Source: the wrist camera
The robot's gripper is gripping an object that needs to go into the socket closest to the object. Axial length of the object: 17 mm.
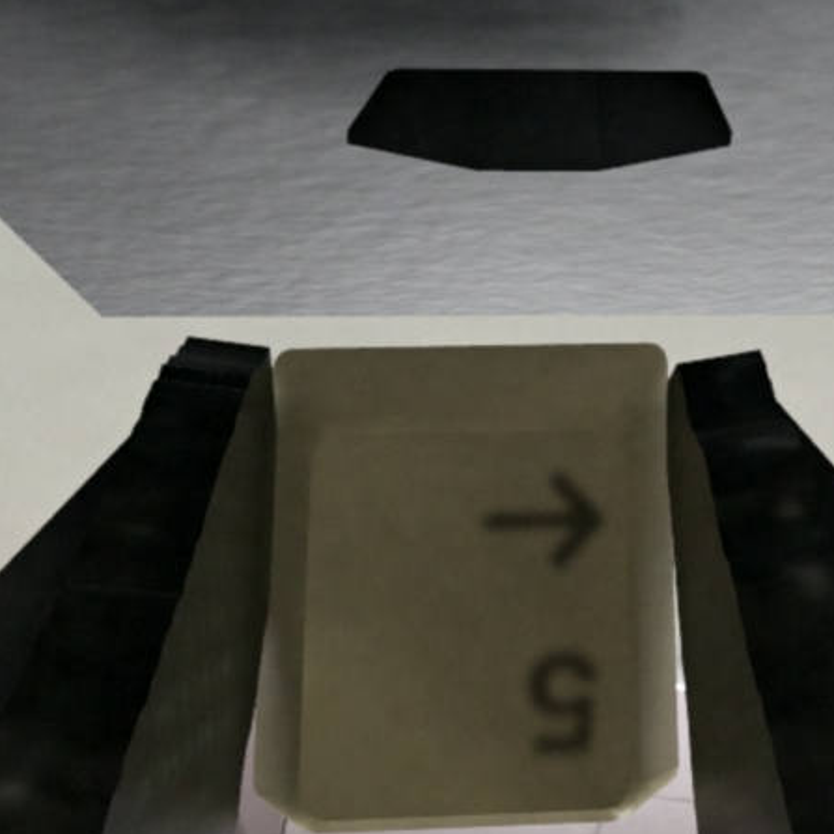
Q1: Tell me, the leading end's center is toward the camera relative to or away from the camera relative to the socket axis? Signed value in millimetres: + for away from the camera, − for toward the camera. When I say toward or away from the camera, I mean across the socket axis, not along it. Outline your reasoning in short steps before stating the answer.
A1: Leading end at [471, 342], socket at [542, 125]
Gap along the axis ≈ 10.2 mm
Pushed straight in, it lands at [477, 112]
Its miss has a component of 12.2 px toward the camera
Scale that way ≈ 7.26 px/mm
Offset = 12.2 / 7.26 = 1.7 mm
Answer: -1.7
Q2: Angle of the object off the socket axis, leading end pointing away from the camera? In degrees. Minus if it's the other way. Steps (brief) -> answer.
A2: If it were straight, the object would be seen about 79° from end-on
It's seen about 88° from end-on
Its back end leans 88 - 79 = 9° away from the camera, so its leading end points toward the camera
Answer: -9
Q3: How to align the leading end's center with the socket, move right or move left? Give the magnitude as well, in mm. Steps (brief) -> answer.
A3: Leading end at [471, 342], socket at [542, 125]
Gap along the axis ≈ 10.2 mm
Pushed straight in, it lands at [477, 112]
Its miss has a component of 65.6 px left
Scale that way ≈ 21.89 px/mm
Offset = 65.6 / 21.89 = 3.0 mm
Answer: 3.0 mm right
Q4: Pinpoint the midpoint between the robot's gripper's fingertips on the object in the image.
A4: [472, 414]
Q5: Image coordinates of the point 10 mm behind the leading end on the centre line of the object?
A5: [469, 602]
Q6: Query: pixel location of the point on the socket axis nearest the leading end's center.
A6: [542, 350]
